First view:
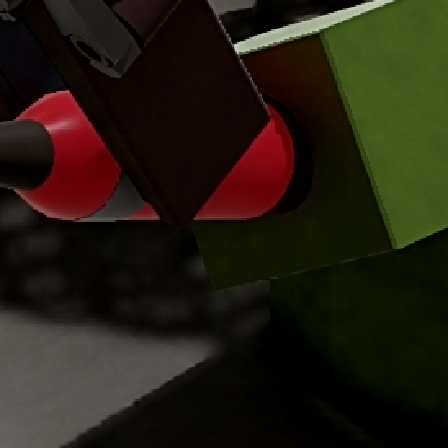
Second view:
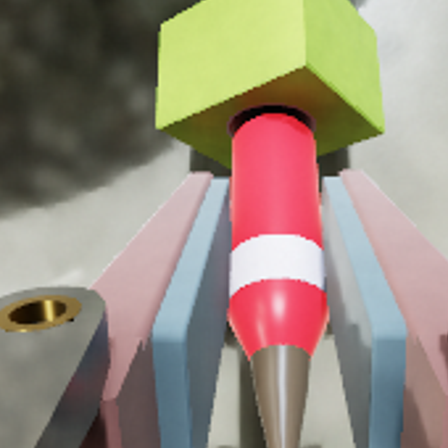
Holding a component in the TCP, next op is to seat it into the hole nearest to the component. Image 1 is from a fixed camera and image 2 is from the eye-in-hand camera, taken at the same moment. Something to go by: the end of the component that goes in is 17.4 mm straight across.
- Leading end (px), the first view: [252, 157]
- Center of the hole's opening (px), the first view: [265, 153]
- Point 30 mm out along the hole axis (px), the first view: [123, 213]
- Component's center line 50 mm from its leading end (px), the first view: [35, 154]
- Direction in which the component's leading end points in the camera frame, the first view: [0.61, 0.01, 0.79]
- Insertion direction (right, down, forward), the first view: [0.68, -0.28, 0.67]
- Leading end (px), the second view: [273, 140]
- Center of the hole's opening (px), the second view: [271, 127]
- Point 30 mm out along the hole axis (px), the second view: [274, 258]
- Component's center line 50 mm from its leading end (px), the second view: [280, 348]
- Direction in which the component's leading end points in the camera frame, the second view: [-0.01, -0.78, 0.62]
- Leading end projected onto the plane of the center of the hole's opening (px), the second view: [272, 126]
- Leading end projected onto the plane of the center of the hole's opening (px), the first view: [267, 151]

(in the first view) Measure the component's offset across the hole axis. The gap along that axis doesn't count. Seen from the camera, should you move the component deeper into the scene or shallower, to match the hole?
Deeper

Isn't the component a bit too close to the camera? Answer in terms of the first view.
Yes

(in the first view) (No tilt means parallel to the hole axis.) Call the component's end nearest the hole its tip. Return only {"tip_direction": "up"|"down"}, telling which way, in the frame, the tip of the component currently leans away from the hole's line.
{"tip_direction": "down"}

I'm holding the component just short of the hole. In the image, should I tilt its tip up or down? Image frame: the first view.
Up

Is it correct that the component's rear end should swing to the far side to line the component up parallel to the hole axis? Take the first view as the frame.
Yes

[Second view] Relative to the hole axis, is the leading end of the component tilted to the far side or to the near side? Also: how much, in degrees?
Far side, 18°

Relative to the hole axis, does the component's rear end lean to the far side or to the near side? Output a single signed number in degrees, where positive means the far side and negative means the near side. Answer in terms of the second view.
-18

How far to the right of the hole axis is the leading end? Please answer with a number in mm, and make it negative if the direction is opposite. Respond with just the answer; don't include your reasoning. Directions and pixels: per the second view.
0
